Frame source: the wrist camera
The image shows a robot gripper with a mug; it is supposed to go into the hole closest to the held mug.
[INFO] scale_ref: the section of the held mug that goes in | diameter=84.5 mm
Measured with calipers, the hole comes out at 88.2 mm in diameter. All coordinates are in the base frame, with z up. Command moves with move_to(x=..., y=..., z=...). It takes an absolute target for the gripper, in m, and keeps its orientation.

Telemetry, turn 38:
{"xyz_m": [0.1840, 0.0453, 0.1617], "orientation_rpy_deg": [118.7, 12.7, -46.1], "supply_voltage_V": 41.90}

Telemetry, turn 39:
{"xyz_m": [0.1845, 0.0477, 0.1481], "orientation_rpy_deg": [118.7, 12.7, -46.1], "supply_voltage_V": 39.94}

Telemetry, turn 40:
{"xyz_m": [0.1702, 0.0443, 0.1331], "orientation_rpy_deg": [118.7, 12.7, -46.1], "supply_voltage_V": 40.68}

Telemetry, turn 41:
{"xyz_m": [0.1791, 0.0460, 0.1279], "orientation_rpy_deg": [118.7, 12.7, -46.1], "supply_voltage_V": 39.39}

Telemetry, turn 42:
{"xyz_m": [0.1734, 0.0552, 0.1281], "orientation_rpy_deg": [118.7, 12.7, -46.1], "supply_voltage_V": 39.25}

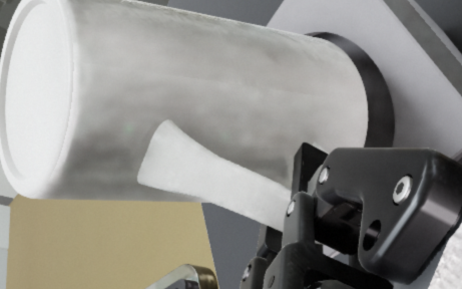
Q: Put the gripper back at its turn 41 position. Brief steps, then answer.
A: Now at [0.1734, 0.0552, 0.1281]
Move by [0.0057, -0.0092, -0.0002]
x: 0.1734 + 0.0057 = 0.1791
y: 0.0552 - 0.0092 = 0.0460
z: 0.1281 - 0.0002 = 0.1279
So: move_to(x=0.1791, y=0.0460, z=0.1279)
